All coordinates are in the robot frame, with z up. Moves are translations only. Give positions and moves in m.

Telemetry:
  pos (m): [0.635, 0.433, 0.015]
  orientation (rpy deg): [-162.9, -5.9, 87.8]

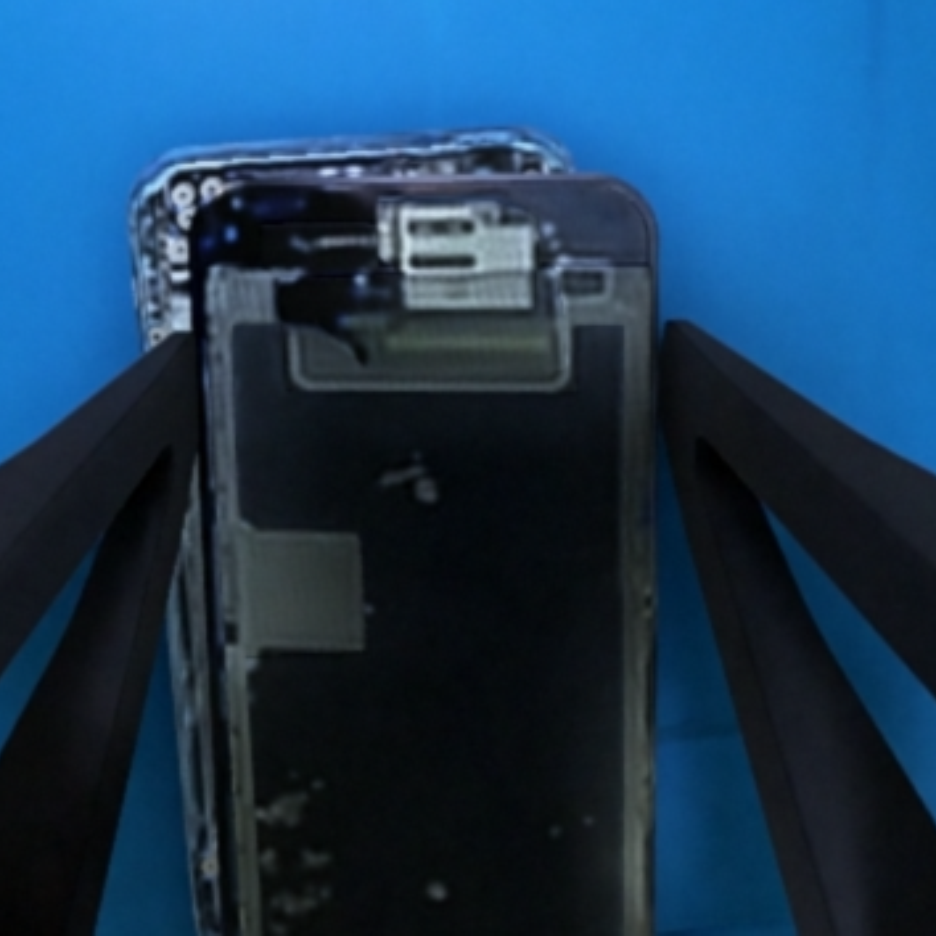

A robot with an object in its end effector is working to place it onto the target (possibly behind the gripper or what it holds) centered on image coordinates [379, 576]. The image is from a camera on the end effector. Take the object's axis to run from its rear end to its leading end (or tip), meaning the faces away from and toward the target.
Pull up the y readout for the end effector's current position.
0.433 m

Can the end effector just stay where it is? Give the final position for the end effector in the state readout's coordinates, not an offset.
[0.635, 0.433, 0.015]
